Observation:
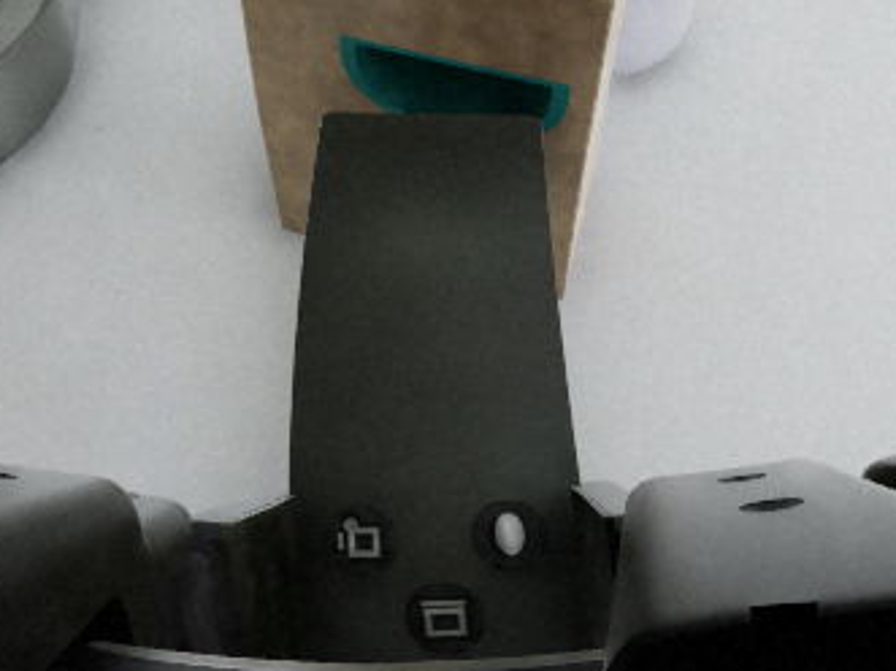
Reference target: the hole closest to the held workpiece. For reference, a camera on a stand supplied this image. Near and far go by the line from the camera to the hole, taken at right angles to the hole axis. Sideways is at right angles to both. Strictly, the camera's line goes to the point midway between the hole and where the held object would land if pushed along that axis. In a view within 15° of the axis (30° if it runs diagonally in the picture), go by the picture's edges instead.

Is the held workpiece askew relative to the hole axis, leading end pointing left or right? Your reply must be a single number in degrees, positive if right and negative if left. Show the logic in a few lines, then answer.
Leading end at [432, 137]
50 mm back along its center line: [431, 414]
If it were straight, that would be at [324, 377]
The difference has a component of 115.0 px right
At about 7.31 px/mm, that's 115.0 / 7.31 = 15.7 mm
Its rear end leans asin(15.7 / 50) = 18° that way, so its leading end points left
=> -18
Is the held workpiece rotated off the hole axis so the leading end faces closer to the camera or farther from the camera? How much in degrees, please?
Closer, 3°
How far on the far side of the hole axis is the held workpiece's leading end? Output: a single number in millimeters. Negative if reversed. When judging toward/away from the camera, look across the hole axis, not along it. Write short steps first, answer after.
Leading end at [432, 137], hole at [450, 95]
Gap along the axis ≈ 12.6 mm
Pushed straight in, it lands at [453, 94]
Its miss has a component of 2.8 px closer to the camera
Scale that way ≈ 3.94 px/mm
Offset = 2.8 / 3.94 = 0.7 mm
=> -0.7
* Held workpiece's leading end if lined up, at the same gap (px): [428, 138]
